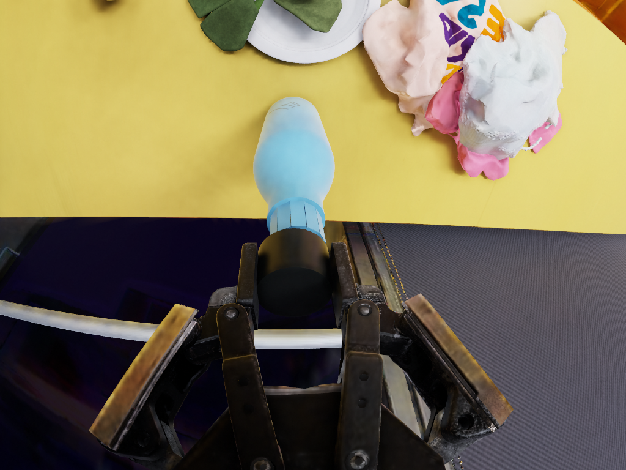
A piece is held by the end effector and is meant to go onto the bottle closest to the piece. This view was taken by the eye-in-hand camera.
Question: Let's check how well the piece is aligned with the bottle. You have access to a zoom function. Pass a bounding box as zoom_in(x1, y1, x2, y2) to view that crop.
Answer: zoom_in(230, 180, 370, 320)
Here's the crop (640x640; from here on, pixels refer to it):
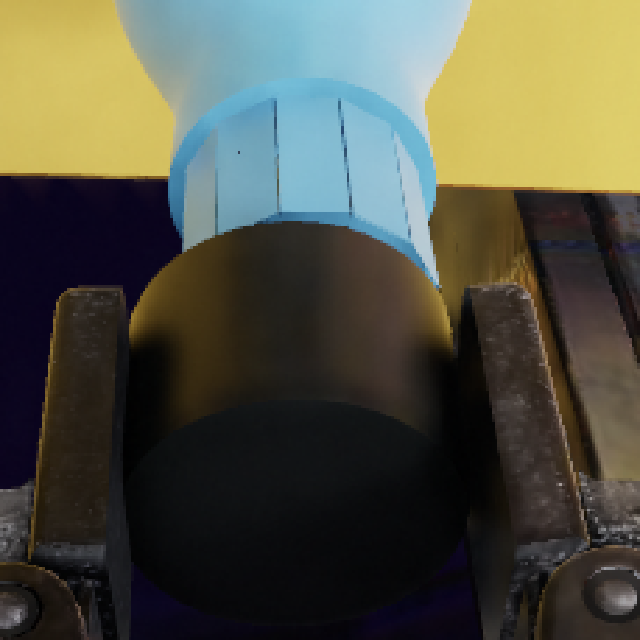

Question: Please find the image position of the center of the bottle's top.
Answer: [309, 316]

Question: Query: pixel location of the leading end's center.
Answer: [289, 348]

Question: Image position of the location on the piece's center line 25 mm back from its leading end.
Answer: [296, 512]

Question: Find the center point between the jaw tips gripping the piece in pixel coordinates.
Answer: [288, 340]

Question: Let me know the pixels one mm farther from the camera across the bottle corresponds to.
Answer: 6.2

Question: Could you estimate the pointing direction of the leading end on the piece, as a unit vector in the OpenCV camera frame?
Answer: [-0.08, -0.62, 0.78]

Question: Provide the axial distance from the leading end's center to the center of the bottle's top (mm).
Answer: 7.6 mm

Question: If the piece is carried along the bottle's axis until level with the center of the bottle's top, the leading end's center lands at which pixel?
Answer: [287, 306]

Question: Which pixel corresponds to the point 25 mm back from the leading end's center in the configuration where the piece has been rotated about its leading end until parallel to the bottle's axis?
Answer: [298, 511]

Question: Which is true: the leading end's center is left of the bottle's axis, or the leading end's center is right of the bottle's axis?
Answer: left

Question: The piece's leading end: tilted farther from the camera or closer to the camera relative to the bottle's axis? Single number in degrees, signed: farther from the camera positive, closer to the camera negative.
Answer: 0

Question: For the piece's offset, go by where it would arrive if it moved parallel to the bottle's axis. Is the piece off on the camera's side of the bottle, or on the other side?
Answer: the camera's side

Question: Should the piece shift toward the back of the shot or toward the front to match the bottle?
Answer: Toward the back

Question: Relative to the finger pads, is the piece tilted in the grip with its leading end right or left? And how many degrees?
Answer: 0°
